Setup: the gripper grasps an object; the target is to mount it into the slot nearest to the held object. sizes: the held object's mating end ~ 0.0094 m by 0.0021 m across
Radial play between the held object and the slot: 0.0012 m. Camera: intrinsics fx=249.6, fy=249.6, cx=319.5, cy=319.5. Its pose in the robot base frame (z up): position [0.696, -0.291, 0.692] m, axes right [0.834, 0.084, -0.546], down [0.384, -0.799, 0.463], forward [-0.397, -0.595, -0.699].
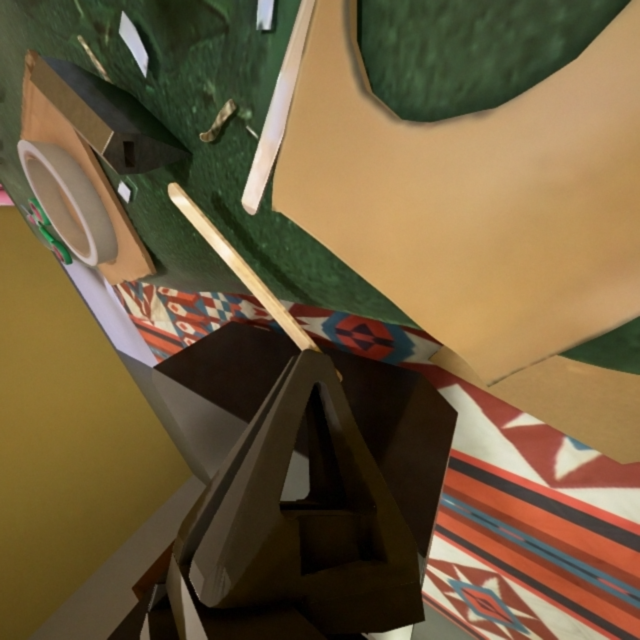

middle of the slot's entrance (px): (129, 154)
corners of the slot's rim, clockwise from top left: (122, 141), (134, 141), (135, 167), (125, 167)
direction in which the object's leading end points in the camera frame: [-0.64, -0.76, -0.07]
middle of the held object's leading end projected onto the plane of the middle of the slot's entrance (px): (142, 158)

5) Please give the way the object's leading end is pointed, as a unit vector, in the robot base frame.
[-0.80, 0.60, 0.05]

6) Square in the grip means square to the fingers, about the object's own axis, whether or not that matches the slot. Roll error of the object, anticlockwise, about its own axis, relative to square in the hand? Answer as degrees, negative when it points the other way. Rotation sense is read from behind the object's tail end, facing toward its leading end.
0

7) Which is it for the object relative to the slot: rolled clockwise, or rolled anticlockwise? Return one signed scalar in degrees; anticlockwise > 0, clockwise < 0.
2

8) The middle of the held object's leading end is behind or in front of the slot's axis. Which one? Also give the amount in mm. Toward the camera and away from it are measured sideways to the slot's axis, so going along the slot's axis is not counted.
4.6 mm behind

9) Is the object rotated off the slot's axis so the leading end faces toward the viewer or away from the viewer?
toward

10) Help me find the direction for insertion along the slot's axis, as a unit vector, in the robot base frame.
[-0.89, 0.46, 0.00]

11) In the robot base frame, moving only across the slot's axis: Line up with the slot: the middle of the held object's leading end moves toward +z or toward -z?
+z
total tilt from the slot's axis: 9 degrees
